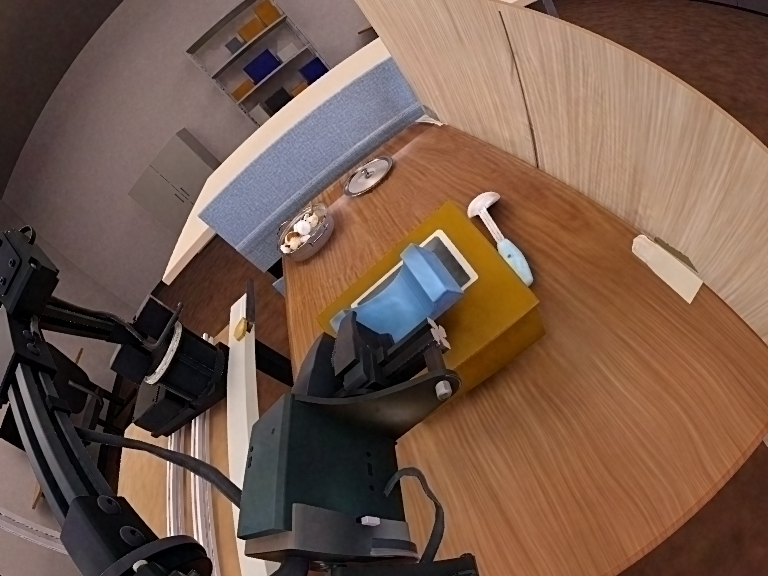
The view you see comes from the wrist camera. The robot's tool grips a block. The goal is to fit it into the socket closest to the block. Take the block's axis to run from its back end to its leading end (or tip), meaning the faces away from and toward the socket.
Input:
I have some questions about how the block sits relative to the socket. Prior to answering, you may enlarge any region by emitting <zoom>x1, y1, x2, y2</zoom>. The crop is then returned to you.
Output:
<zoom>270, 140, 540, 410</zoom>
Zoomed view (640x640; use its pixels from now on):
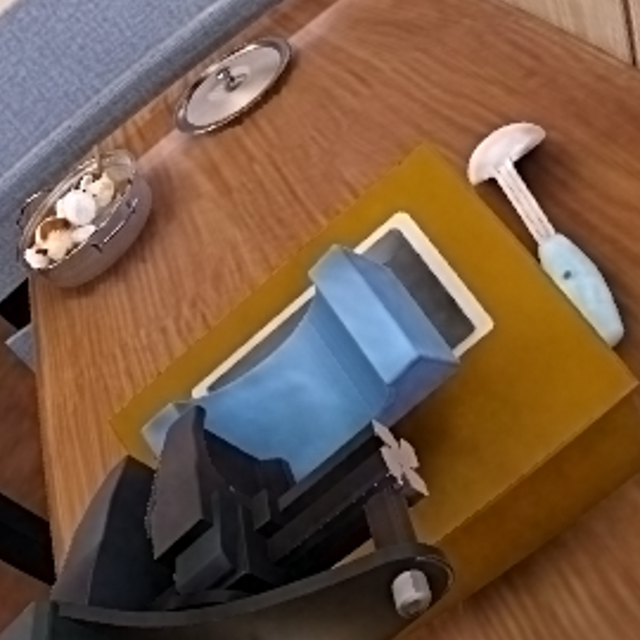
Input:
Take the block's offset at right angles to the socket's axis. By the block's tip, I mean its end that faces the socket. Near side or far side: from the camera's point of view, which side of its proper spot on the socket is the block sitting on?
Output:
Near side
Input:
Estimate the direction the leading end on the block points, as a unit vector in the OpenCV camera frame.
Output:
[0.44, 0.07, 0.89]
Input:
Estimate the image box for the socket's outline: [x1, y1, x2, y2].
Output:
[201, 224, 481, 495]
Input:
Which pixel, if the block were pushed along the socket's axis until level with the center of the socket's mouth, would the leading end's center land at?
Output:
[342, 403]
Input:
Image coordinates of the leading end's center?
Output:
[329, 400]
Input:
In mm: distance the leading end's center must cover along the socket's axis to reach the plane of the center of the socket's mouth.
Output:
11.9 mm
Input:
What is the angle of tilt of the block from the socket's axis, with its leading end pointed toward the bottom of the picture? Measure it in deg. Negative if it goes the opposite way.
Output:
-5
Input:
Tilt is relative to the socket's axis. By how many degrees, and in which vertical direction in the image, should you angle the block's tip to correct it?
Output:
5° down
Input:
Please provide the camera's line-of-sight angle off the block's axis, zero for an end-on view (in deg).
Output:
22°
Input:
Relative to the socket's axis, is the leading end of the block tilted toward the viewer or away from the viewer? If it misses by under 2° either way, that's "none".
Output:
Toward
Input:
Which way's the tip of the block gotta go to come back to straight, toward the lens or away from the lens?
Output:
Away
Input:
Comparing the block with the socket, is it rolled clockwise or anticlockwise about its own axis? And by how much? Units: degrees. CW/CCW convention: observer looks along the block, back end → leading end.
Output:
0°
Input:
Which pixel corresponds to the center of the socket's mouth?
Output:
[335, 360]
